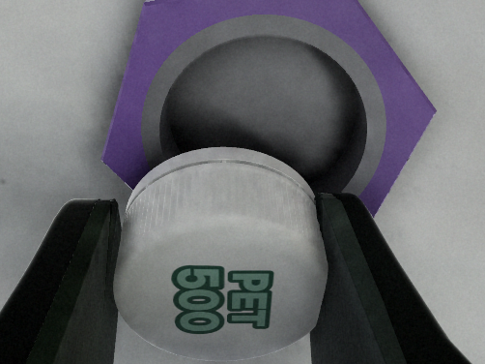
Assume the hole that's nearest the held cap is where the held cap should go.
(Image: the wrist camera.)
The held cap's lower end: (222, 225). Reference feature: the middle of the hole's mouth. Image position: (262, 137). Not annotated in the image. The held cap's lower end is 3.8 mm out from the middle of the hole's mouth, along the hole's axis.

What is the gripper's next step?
Swing the held cap's tail end 4° to the left and 9° nearer to the camera, pivoting on its leading end. Move the held cap 5 mm to the right and 14 mm nearer to the camera. Then slide it straight in.

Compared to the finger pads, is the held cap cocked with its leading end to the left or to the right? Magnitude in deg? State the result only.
0°

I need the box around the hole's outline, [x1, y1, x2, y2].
[159, 35, 367, 223]

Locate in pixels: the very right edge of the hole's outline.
(366, 143)

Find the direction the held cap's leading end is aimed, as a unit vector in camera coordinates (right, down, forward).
[-0.02, -0.59, 0.81]

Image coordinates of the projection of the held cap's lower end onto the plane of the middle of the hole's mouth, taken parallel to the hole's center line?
(224, 212)

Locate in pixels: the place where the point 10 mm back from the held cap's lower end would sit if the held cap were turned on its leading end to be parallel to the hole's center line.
(218, 266)
